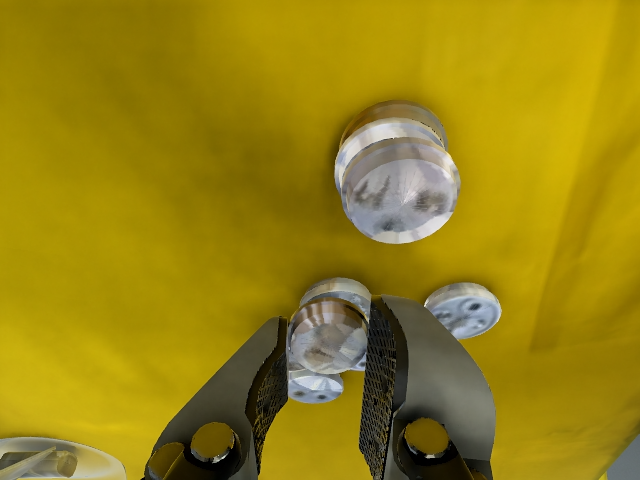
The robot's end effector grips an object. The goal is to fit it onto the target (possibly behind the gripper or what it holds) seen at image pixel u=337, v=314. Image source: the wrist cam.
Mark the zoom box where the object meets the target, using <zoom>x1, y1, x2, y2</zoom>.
<zoom>250, 200, 440, 390</zoom>
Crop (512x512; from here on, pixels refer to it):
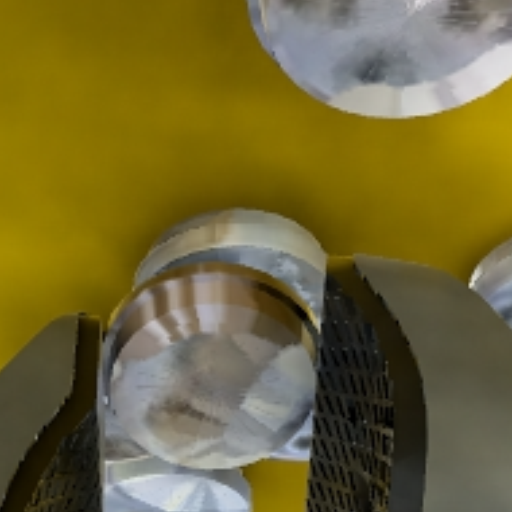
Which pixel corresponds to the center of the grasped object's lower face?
x=211, y=353
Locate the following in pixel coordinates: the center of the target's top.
x=236, y=309
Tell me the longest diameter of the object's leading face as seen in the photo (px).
222
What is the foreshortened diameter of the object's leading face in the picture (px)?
181
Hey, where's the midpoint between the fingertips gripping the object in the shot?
x=212, y=339
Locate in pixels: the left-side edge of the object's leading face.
x=100, y=357
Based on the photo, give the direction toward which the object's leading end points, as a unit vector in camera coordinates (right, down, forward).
[-0.01, -0.41, 0.91]
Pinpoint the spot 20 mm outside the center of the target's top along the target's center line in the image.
x=241, y=457
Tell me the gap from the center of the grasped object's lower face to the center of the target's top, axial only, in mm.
8.4
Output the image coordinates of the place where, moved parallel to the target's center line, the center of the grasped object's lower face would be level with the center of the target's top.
x=211, y=295
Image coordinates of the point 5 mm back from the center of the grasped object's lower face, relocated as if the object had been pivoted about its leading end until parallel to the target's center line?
x=212, y=391
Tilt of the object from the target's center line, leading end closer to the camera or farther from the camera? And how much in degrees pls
19.1 degrees farther
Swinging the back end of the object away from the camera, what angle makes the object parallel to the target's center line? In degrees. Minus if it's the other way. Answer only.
19.1
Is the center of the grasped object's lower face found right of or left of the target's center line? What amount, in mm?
3.1 mm left
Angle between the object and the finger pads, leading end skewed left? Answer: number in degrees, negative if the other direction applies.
4.3
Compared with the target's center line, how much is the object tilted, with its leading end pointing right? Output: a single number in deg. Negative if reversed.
-1.3
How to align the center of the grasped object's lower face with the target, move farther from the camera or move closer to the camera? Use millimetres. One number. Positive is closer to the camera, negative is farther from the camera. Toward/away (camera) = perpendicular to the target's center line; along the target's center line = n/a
-3.0
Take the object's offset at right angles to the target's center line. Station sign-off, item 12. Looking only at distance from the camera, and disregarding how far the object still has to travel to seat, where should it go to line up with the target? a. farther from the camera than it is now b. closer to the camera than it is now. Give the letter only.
a
